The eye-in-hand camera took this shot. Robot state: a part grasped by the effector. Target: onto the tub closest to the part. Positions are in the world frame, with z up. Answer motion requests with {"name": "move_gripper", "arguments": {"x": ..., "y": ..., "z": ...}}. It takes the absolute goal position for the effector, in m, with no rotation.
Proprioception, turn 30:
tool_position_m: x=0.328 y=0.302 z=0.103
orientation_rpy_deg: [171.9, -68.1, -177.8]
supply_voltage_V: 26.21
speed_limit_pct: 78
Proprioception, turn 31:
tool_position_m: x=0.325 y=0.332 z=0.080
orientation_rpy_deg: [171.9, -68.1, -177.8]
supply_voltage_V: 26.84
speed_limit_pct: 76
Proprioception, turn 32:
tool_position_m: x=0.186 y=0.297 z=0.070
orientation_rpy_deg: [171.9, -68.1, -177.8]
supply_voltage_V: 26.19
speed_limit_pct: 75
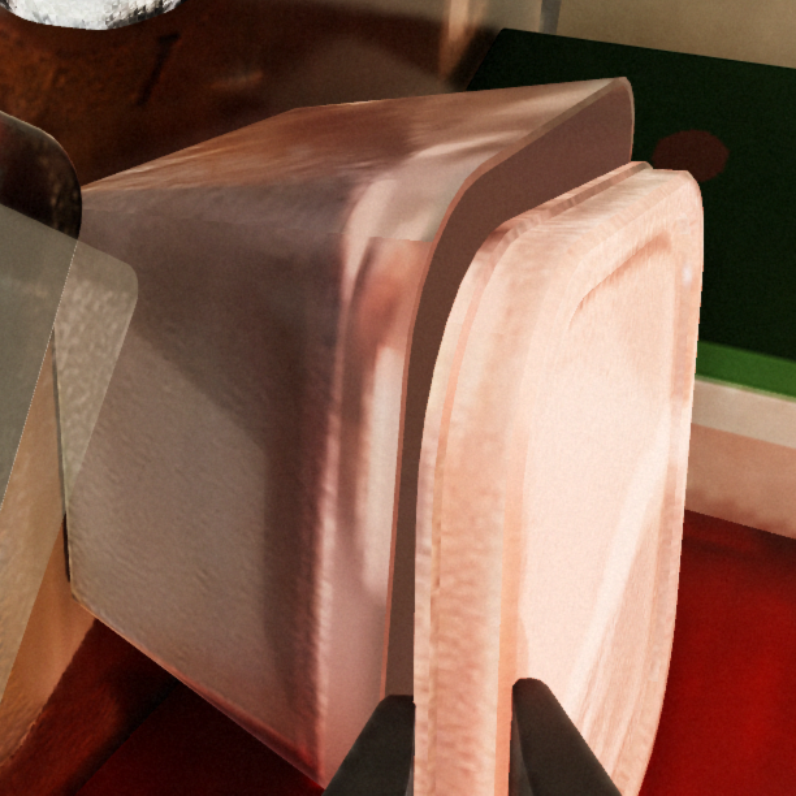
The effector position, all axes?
x=0.186 y=0.297 z=0.070

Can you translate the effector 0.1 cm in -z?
{"name": "move_gripper", "arguments": {"x": 0.186, "y": 0.297, "z": 0.069}}

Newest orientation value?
[171.9, -68.1, -177.8]
